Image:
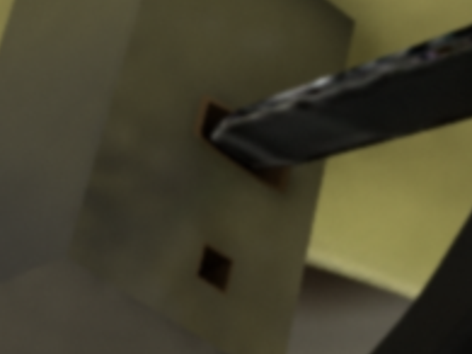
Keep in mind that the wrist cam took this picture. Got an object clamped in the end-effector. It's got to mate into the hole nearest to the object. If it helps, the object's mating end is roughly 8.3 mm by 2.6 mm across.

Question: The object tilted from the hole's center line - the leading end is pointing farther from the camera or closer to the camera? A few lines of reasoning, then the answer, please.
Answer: If it were straight, the object would be seen about 48° from end-on
It's seen about 43° from end-on
Its back end leans 48 - 43 = 5° closer to the camera, so its leading end points farther from the camera
So: farther

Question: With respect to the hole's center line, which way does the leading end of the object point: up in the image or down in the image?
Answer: up

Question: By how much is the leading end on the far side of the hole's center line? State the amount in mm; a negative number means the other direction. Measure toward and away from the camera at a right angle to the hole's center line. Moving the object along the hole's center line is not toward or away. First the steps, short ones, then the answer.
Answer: Leading end at (236, 146), hole at (244, 144)
Gap along the axis ≈ 3.1 mm
Pushed straight in, it lands at (213, 157)
Its miss has a component of 33.2 px closer to the camera
Scale that way ≈ 7.32 px/mm
Offset = 33.2 / 7.32 = 4.5 mm
So: -4.5

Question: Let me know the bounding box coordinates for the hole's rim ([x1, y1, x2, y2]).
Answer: [201, 102, 285, 186]

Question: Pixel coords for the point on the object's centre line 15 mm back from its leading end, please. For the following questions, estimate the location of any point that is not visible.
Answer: (349, 112)

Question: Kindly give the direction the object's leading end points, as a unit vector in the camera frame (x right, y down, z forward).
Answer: [-0.80, 0.25, 0.55]

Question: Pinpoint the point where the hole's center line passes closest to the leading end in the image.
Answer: (267, 134)
